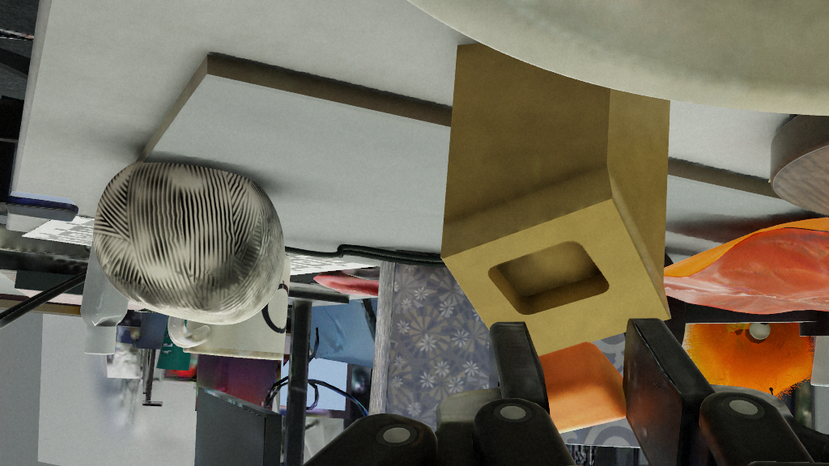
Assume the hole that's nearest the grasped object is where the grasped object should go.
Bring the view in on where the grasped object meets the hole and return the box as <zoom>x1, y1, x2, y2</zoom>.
<zoom>400, 160, 660, 420</zoom>
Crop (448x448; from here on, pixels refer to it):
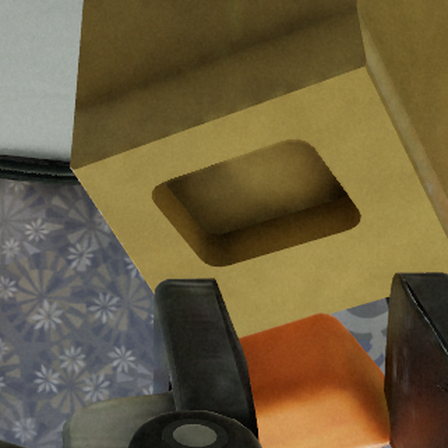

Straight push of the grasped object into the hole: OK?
Not yet. Swing the grasped object's rear end 3.1° toward the viewer, pivoting on its leading end. Move the grasped object 2.2 mm to the left. Then push it straight in.

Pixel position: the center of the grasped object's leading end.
(284, 359)

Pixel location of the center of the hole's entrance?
(256, 206)

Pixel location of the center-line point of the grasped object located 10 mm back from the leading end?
(290, 423)

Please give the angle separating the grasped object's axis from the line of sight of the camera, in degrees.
51.2

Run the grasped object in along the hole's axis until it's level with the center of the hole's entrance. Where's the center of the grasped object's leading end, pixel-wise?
(271, 205)

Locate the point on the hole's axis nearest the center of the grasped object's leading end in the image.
(267, 360)
